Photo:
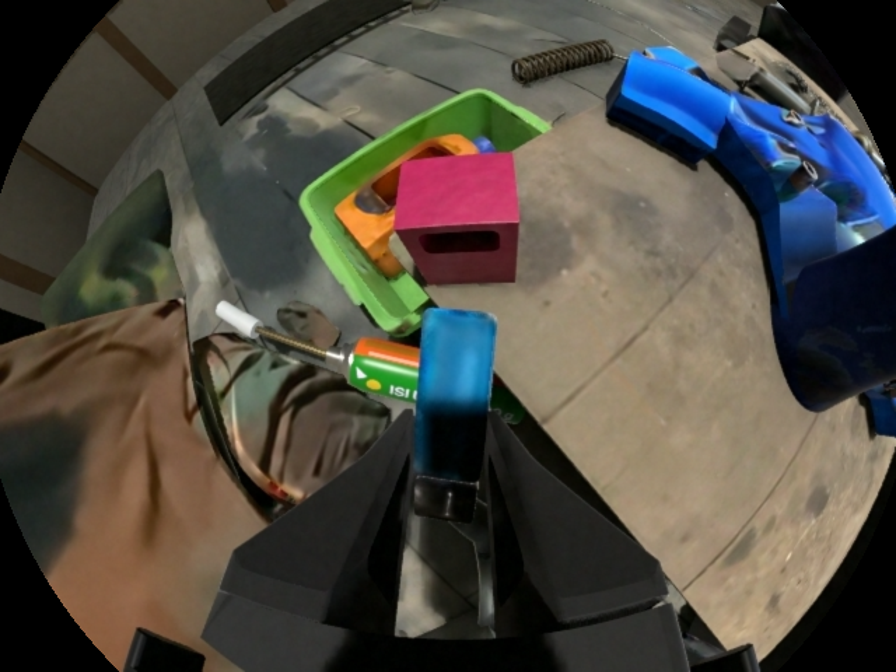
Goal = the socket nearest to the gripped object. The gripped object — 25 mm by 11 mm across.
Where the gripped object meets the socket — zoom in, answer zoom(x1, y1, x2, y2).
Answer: zoom(160, 120, 700, 660)
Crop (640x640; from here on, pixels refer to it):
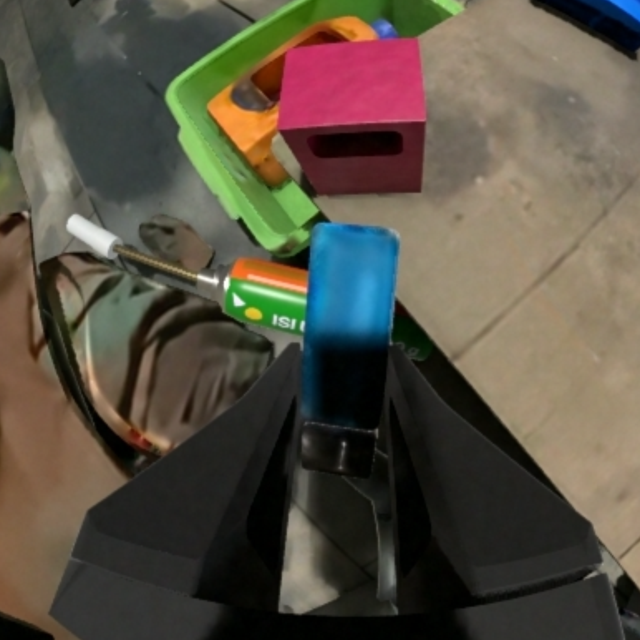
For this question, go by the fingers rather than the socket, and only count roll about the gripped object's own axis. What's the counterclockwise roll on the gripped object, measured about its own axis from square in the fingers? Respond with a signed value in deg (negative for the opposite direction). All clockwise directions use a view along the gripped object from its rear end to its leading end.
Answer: 8.3
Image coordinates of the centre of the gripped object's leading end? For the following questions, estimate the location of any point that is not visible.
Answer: (357, 225)
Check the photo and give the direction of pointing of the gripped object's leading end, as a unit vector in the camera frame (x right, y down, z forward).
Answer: [0.09, -1.00, -0.01]
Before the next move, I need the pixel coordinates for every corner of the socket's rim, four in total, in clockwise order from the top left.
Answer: (303, 135), (402, 130), (403, 155), (315, 159)
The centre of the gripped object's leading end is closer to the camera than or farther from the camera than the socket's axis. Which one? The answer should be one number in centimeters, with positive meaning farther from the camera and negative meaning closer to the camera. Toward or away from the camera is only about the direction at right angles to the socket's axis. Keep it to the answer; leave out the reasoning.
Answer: -0.4
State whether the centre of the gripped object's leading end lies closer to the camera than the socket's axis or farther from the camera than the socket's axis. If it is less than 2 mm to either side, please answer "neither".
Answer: Closer
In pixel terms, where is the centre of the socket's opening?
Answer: (355, 145)
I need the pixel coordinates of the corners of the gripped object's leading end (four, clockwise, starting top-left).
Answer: (312, 221), (399, 227), (399, 230), (320, 224)
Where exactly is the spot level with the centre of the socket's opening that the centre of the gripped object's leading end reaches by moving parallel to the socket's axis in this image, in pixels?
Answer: (358, 139)
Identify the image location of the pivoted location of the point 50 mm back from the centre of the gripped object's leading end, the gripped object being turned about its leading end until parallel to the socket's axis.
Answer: (353, 404)
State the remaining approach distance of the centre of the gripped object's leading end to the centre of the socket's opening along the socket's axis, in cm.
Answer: 2.8 cm
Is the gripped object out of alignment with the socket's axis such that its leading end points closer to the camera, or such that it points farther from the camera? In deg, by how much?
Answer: Closer, 12.8°
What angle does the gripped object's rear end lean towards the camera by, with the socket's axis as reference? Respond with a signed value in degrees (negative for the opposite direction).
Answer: -12.8
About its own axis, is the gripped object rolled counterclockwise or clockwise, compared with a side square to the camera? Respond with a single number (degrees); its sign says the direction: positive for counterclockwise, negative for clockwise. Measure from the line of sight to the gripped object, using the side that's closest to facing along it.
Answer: 7.2
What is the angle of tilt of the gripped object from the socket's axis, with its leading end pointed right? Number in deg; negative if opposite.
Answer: 3.9
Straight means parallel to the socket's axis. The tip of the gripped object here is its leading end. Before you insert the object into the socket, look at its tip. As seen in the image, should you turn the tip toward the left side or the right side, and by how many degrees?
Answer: The left side, 3.9 degrees
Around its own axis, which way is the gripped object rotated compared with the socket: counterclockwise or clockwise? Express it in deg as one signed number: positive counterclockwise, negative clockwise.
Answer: -1.1
